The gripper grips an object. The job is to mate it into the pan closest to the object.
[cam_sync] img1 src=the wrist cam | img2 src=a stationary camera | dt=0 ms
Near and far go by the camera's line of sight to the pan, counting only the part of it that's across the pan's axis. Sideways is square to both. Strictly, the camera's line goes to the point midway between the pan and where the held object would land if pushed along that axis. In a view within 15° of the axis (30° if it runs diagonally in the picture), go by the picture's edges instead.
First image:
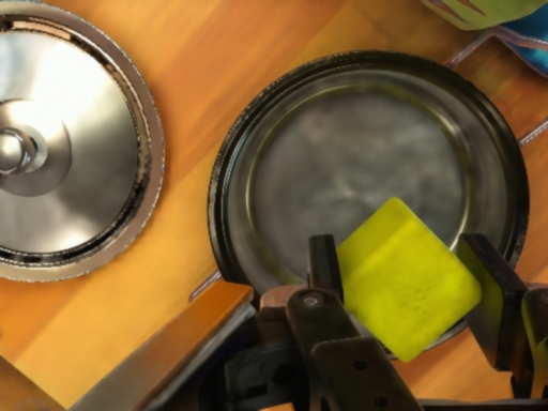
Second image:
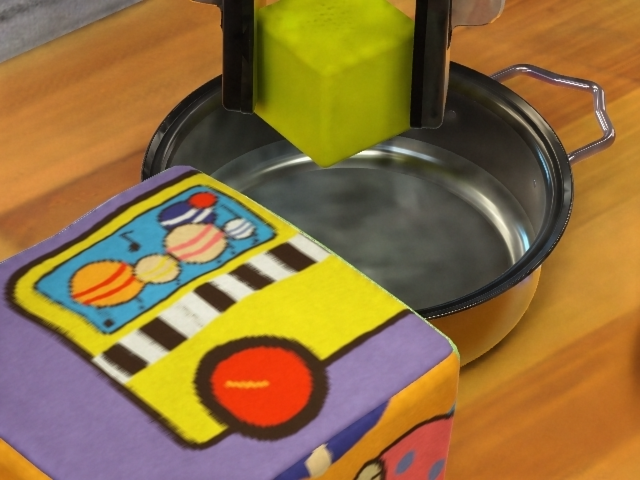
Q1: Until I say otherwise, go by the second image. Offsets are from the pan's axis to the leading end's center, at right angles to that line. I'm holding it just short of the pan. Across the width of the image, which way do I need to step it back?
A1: To the right.

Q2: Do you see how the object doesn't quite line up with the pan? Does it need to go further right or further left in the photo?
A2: It needs to go further right.

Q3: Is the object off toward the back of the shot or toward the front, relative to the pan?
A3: Toward the back
